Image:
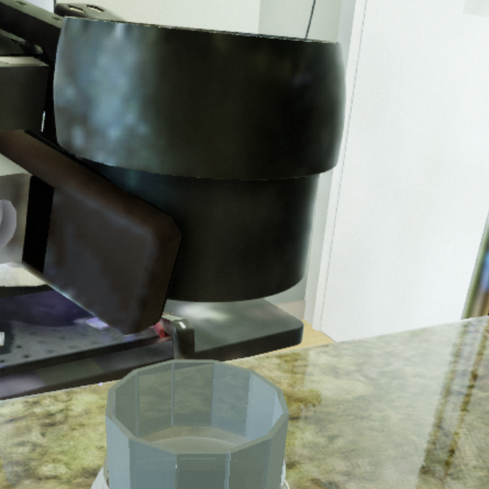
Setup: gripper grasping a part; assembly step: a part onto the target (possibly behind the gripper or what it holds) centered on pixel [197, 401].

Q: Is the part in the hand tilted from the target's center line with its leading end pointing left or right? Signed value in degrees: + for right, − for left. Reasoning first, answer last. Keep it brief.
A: Leading end at [195, 260]
30 mm back along its center line: [201, 105]
If it were straight, that would be at [199, 105]
The difference has a component of 2.0 px right
At about 5.4 px/mm, that's 2.0 / 5.4 = 0.4 mm
Its upper end leans asin(0.4 / 30) = 1° that way, so its leading end points left
Answer: -1
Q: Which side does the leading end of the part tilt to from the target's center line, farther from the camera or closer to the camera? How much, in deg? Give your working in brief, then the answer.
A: If it were straight, the part would be seen about 71° from end-on
It's seen about 71° from end-on
Its upper end leans 71 - 71 = 0°
Answer: 0 degrees
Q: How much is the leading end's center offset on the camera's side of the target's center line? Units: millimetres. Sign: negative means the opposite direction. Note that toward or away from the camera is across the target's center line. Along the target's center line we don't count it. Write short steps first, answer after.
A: Leading end at [195, 260], target at [197, 401]
Gap along the axis ≈ 29.9 mm
Pushed straight on, it lands at [191, 384]
Its miss has a component of 17.0 px farther from the camera
Scale that way ≈ 2.23 px/mm
Offset = 17.0 / 2.23 = 7.6 mm
Answer: -7.6
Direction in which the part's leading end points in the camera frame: [-0.08, 0.86, 0.50]
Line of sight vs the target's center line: 59 degrees
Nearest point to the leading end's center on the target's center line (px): [202, 273]
